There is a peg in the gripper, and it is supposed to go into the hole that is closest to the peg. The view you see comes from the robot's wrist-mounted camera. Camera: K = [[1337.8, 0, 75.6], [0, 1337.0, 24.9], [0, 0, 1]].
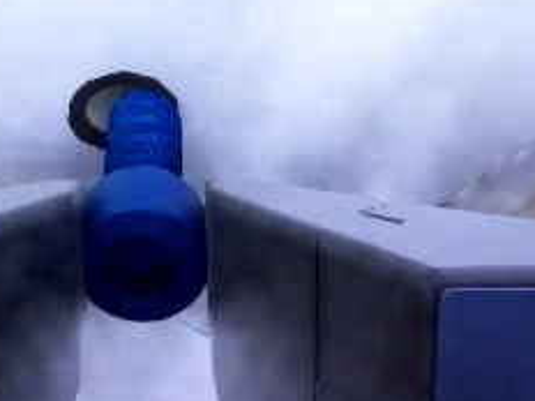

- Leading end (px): [144, 121]
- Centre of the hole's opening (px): [122, 113]
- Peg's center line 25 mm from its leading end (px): [145, 242]
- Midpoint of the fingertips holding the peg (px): [157, 217]
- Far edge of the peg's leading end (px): [144, 153]
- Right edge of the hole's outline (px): [160, 113]
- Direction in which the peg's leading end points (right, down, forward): [0.04, -0.40, 0.92]
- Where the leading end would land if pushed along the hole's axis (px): [144, 98]
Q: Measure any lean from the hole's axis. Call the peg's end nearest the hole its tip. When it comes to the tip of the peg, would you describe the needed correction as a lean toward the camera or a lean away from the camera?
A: Toward
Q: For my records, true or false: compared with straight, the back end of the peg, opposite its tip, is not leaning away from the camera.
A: True
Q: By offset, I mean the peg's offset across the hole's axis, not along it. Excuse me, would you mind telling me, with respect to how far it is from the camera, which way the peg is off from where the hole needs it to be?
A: Too near the camera
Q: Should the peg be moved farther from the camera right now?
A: Yes
